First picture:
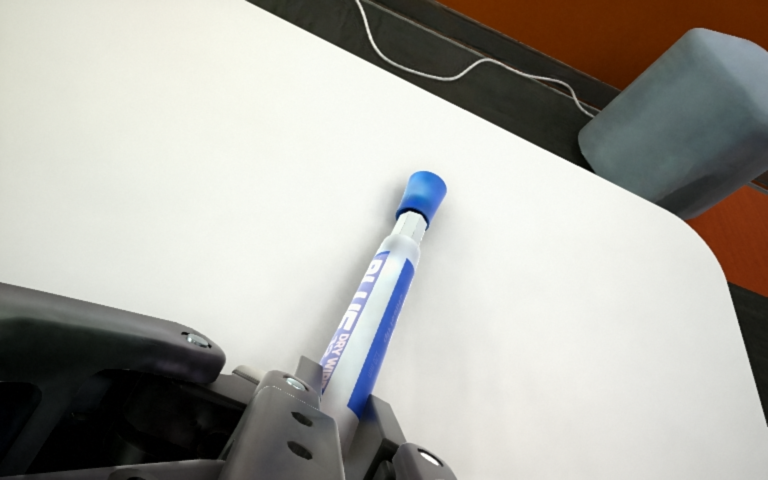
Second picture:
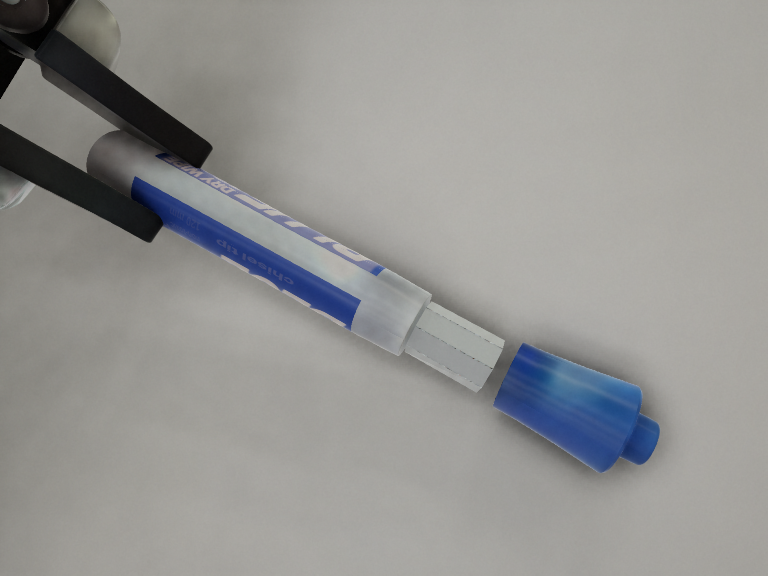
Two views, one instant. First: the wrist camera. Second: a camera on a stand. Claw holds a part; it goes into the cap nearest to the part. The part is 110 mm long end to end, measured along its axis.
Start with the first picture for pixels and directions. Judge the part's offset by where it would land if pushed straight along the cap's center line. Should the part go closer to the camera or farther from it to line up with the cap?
Farther
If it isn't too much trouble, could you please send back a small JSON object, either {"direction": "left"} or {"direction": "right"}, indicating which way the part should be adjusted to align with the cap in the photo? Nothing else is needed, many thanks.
{"direction": "left"}
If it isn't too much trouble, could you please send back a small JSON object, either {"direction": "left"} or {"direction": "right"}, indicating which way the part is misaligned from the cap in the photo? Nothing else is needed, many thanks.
{"direction": "right"}
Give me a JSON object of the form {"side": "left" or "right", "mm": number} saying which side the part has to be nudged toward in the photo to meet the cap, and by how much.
{"side": "left", "mm": 0.7}
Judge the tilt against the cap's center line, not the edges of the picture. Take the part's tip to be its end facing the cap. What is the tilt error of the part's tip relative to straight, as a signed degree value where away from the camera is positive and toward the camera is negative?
+11°
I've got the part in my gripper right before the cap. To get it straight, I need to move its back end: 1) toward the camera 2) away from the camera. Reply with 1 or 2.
2
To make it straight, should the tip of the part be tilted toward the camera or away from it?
The tip should be tilted 11° toward the camera.
